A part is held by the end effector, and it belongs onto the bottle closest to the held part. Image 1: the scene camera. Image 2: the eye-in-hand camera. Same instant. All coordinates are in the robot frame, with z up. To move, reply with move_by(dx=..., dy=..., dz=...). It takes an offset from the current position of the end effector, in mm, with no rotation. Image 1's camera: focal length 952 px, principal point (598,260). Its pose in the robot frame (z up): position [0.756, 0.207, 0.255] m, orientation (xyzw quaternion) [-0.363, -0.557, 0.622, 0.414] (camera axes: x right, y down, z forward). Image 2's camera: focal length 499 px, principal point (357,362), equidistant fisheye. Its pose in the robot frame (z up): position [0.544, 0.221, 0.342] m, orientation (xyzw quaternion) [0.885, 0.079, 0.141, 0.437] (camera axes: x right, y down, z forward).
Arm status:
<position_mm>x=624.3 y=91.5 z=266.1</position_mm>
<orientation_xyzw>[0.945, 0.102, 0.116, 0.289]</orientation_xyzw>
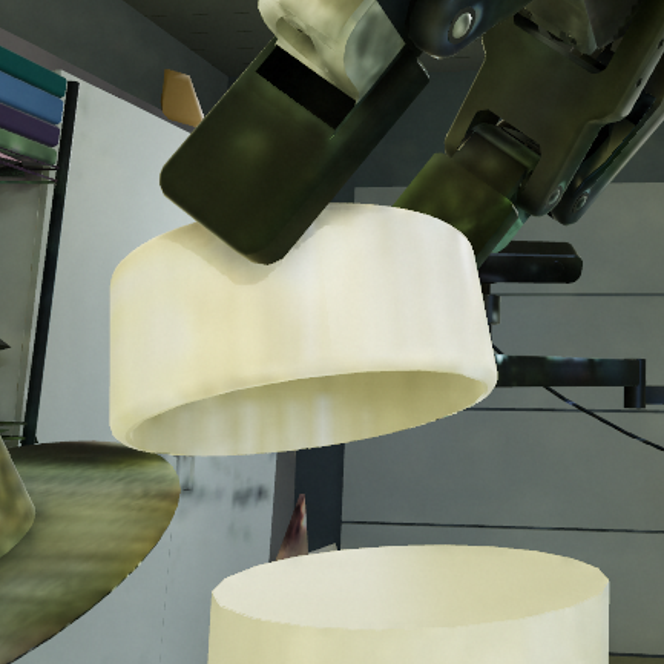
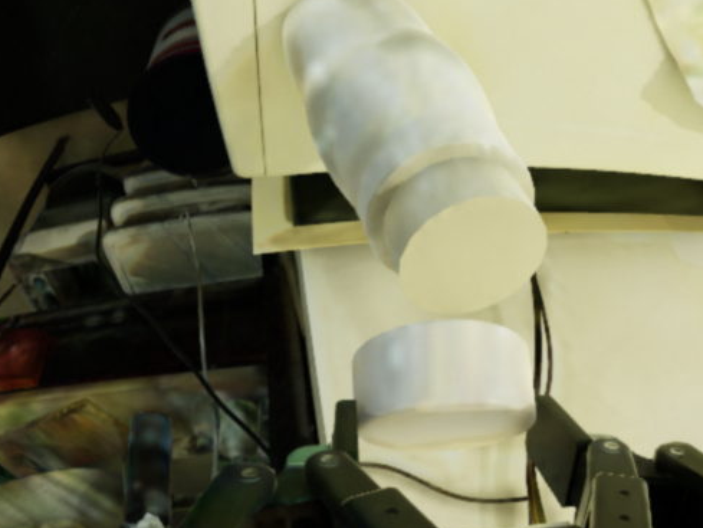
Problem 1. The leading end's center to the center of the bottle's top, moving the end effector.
move_by(dx=9.6, dy=27.3, dz=-22.0)
